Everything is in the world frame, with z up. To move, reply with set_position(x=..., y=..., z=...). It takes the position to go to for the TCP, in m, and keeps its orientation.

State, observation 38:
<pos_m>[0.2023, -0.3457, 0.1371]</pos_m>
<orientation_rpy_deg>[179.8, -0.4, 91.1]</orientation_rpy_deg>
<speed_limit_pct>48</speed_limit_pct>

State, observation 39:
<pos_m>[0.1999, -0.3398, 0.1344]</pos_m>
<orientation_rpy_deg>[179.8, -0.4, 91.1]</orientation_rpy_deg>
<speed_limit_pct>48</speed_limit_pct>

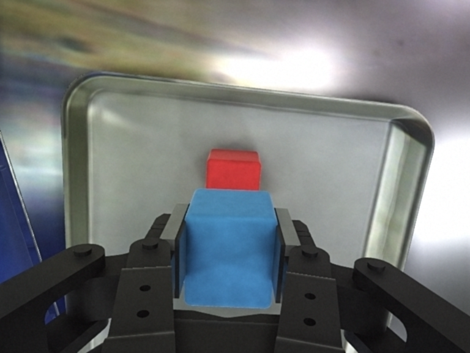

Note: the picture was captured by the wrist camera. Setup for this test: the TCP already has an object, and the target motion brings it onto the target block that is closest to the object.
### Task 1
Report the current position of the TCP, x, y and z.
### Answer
[0.1999, -0.3398, 0.1344]
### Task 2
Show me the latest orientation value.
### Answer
[179.8, -0.4, 91.1]
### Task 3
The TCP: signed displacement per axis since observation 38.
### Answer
[-0.0024, 0.0059, -0.0027]
